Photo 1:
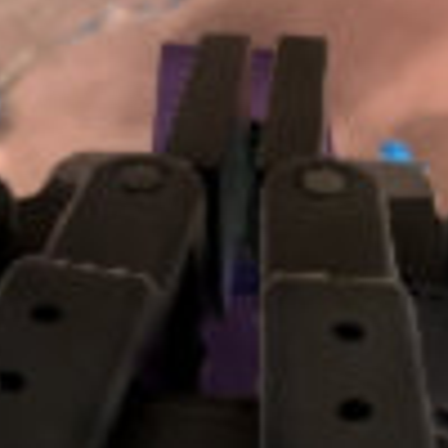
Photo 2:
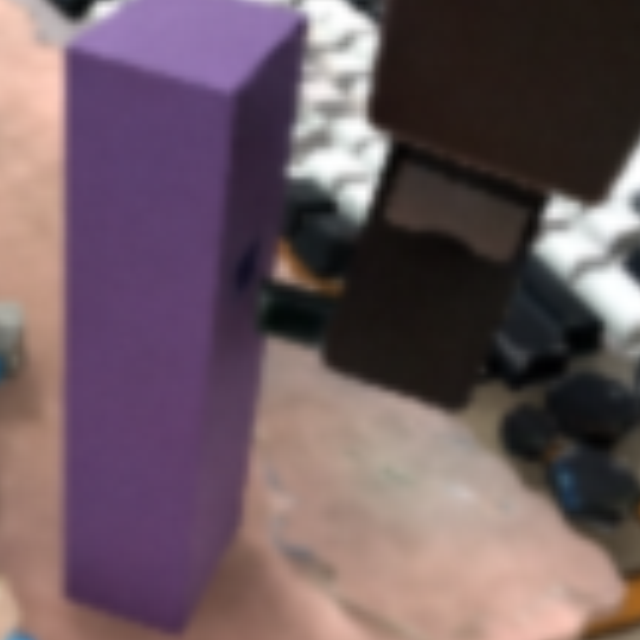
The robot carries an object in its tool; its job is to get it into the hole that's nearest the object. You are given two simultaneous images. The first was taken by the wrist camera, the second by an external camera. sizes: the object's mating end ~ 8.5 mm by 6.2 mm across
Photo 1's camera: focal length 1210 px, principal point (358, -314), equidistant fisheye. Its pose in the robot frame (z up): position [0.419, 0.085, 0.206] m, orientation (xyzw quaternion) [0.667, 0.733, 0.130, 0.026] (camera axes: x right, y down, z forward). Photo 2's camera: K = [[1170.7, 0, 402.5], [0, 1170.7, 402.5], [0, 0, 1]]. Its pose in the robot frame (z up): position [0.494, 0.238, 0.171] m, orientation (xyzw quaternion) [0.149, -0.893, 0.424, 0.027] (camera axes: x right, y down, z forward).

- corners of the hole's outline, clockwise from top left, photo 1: (226, 261), (294, 264), (298, 297), (227, 295)
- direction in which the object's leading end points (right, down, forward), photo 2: [-0.95, -0.31, 0.03]

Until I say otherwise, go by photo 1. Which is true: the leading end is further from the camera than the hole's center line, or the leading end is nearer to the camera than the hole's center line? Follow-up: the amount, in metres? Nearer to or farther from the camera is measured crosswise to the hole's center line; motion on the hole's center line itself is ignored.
0.005 m further

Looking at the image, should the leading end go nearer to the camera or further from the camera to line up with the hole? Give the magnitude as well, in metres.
0.005 m nearer
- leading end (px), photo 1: (261, 251)
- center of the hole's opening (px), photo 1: (261, 279)
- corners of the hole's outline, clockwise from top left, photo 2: (260, 231), (255, 274), (232, 307), (237, 263)
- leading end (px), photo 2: (253, 298)

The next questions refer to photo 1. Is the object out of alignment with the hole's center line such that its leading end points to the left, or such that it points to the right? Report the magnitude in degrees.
2° right
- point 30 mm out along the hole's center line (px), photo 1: (278, 105)
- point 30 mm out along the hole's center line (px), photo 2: (446, 328)
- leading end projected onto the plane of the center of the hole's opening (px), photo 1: (260, 259)
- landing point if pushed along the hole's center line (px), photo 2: (243, 295)

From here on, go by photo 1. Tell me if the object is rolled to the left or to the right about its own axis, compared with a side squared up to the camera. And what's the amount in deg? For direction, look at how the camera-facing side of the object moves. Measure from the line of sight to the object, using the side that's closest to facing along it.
Unclear from this view: somewhere between 9° left and 19° right. I'd look again from closer, or from another side.
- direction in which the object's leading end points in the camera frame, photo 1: [-0.08, 0.98, 0.17]
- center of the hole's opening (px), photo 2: (246, 269)
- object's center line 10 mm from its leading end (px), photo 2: (318, 319)

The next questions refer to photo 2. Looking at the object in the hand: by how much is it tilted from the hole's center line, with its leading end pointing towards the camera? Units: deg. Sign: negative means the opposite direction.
3
